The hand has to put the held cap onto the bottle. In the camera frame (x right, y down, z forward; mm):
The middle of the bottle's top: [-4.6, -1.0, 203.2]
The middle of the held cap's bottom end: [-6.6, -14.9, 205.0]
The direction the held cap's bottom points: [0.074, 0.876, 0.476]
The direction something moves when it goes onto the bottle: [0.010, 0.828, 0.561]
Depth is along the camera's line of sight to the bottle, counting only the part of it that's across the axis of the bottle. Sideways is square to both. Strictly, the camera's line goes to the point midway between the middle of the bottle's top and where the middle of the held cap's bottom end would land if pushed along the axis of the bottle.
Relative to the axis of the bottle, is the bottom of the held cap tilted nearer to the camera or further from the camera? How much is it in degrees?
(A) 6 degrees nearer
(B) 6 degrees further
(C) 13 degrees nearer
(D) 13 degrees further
A

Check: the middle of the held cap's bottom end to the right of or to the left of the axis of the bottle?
Left

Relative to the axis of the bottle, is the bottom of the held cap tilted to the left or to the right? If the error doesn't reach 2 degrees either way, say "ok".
Right

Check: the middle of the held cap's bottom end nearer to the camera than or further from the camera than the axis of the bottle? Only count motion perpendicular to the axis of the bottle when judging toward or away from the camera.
Further
